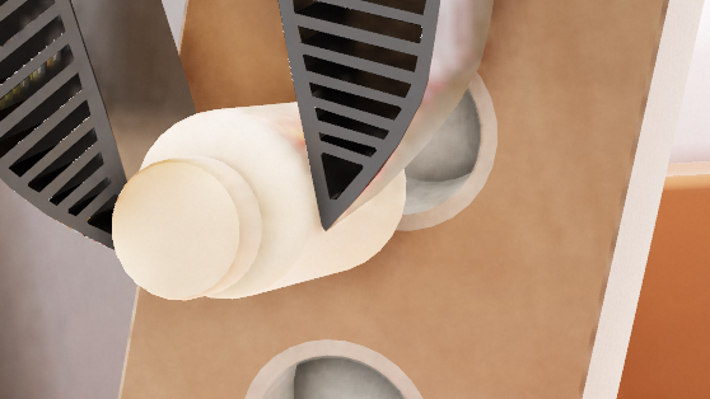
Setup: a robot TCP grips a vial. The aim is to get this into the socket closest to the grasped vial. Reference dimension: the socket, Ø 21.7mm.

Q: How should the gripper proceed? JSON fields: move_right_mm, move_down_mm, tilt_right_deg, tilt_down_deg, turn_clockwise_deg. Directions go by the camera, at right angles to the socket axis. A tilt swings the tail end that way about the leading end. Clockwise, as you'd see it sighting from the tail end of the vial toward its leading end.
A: {"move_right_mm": 4.4, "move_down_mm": -3.6, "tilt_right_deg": 2, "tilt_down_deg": 11, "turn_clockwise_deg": 0}
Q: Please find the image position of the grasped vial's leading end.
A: (328, 185)
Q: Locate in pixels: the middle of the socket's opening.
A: (395, 129)
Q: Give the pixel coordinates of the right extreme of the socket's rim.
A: (481, 134)
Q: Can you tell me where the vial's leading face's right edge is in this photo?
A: (409, 190)
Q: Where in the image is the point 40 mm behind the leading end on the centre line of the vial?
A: (210, 209)
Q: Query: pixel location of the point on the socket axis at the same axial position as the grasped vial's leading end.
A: (362, 158)
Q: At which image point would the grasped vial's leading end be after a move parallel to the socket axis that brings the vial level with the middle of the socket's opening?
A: (362, 155)
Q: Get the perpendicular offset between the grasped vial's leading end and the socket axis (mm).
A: 5.7 mm
